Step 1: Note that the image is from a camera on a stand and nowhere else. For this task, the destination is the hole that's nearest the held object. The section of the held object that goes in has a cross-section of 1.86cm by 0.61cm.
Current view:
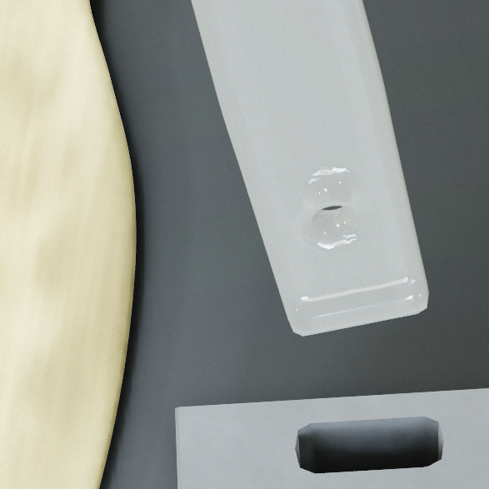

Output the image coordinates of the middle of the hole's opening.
(369, 444)

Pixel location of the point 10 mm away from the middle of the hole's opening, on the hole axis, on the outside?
(368, 411)

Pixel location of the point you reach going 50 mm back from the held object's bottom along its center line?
(281, 32)

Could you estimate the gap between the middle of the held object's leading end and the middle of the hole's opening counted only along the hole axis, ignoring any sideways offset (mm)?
36 mm

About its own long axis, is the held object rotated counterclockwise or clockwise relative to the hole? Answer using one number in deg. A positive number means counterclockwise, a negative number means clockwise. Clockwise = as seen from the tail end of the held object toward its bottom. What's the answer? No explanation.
4.0

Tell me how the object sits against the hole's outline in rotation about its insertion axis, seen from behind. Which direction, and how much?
Counterclockwise, 4.0 degrees

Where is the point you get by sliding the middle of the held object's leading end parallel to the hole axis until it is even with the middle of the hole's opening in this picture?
(365, 444)

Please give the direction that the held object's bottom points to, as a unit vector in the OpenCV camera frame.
[0.23, 0.61, 0.76]

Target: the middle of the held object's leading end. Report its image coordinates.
(360, 313)

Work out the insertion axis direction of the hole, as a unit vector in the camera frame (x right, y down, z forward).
[0.08, 0.46, 0.88]

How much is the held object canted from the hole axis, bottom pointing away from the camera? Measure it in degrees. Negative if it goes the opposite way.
-11.0

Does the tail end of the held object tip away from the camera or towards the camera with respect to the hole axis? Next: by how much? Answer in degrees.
Away, 11.0°

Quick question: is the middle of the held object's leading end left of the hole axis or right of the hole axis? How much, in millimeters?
0 mm

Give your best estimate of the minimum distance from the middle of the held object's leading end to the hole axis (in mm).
0 mm
